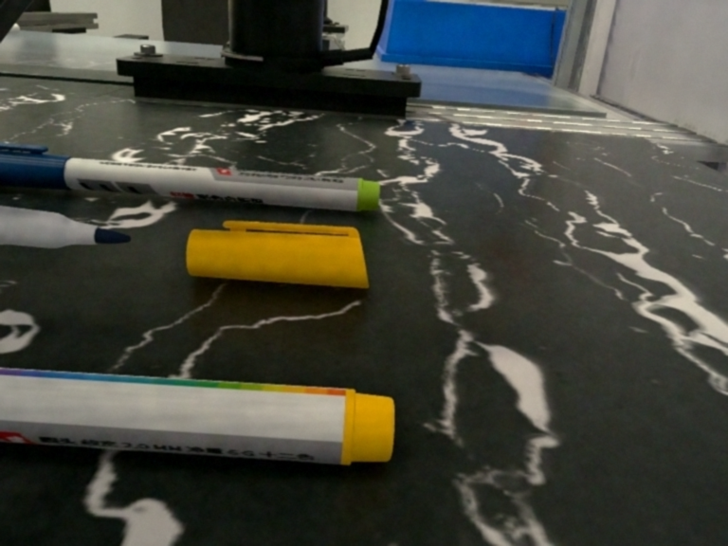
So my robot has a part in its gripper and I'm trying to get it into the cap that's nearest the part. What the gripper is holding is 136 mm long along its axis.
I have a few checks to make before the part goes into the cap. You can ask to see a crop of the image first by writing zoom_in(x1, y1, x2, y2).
zoom_in(0, 90, 280, 370)
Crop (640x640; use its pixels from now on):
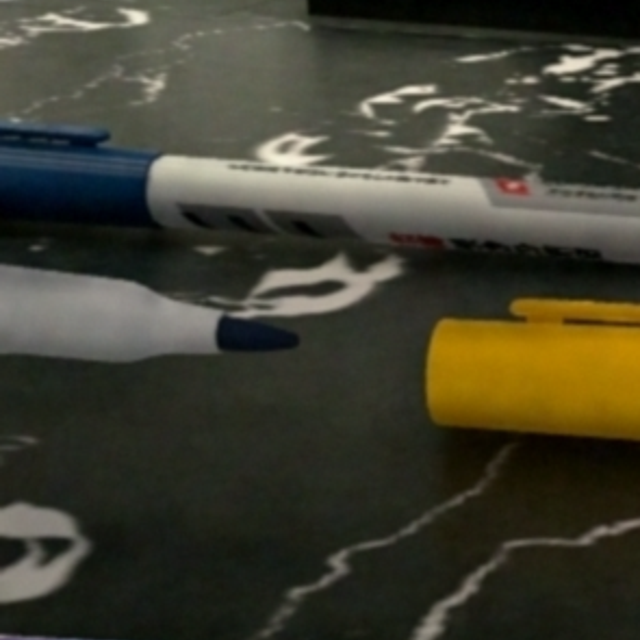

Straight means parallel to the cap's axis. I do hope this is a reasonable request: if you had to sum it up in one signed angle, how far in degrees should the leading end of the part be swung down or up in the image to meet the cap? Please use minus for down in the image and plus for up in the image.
+3°

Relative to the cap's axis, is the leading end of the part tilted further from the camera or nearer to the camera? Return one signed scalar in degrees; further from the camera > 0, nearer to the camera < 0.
1

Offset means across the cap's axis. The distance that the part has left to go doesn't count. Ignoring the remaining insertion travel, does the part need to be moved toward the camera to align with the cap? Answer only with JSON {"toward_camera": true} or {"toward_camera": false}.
{"toward_camera": false}

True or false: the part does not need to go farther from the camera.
False

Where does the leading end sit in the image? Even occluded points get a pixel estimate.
(300, 341)

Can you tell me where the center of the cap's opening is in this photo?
(440, 372)

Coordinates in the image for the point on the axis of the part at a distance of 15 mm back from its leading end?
(145, 324)

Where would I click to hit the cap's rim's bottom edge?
(438, 417)

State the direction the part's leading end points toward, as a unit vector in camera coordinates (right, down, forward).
[0.99, 0.11, 0.05]

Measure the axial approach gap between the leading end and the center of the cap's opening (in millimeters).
12

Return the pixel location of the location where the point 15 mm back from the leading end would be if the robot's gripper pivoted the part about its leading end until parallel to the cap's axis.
(145, 332)

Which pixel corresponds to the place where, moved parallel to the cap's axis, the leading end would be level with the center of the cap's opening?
(426, 348)
